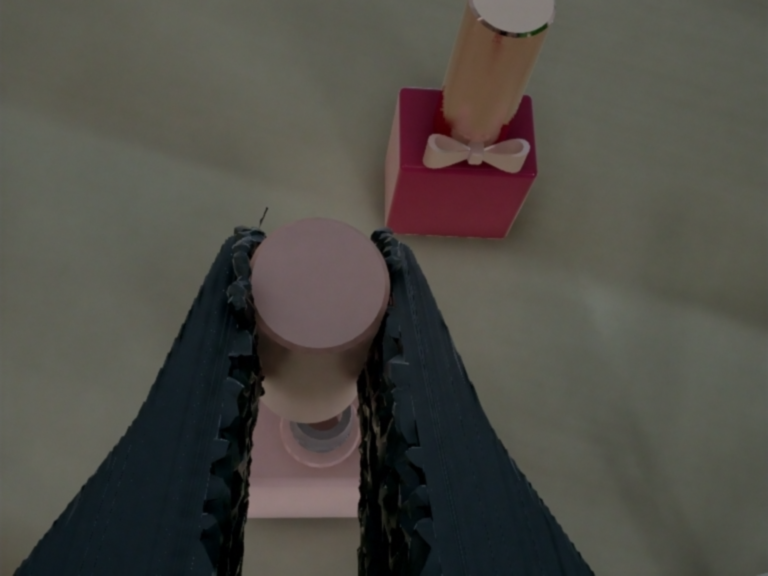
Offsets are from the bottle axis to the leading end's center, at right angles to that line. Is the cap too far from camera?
Yes
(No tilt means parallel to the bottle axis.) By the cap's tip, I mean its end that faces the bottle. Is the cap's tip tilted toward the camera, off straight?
No.
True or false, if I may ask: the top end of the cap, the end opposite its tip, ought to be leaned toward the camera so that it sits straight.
False
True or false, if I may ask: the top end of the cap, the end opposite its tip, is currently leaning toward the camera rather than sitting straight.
True
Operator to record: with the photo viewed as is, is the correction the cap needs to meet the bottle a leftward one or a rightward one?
Rightward
